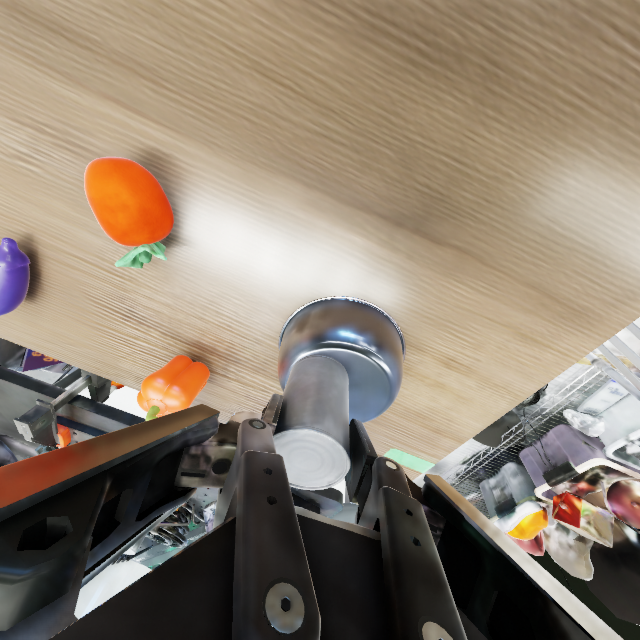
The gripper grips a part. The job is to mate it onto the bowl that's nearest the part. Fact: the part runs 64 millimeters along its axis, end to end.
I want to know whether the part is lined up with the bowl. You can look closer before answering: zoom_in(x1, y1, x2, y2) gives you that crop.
zoom_in(160, 200, 450, 490)
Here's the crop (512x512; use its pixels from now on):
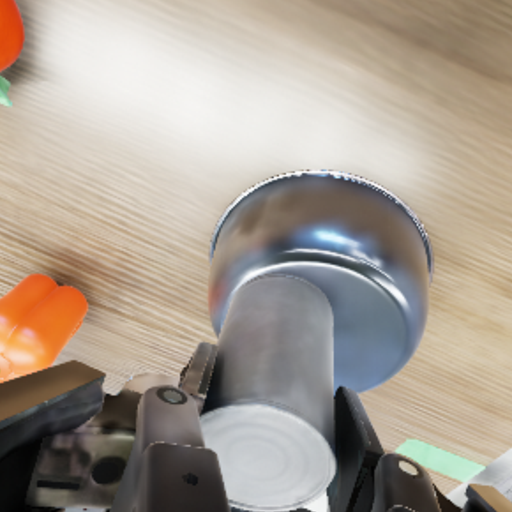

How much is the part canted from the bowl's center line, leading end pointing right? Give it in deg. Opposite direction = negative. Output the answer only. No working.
-1

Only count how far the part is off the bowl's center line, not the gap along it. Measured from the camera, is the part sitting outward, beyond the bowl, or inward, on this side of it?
Inward

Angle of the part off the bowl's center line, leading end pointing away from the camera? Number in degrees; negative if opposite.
6

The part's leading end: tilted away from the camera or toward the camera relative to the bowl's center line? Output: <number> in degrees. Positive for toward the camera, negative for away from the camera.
-6
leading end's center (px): [280, 316]
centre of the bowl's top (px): [312, 337]
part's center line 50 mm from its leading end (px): [263, 420]
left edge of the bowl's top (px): [218, 323]
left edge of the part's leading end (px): [229, 309]
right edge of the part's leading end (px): [332, 323]
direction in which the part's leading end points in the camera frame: [0.10, -0.40, 0.91]
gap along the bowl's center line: 5.9 mm
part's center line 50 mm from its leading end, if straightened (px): [259, 431]
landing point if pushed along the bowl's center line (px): [282, 306]
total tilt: 6 deg
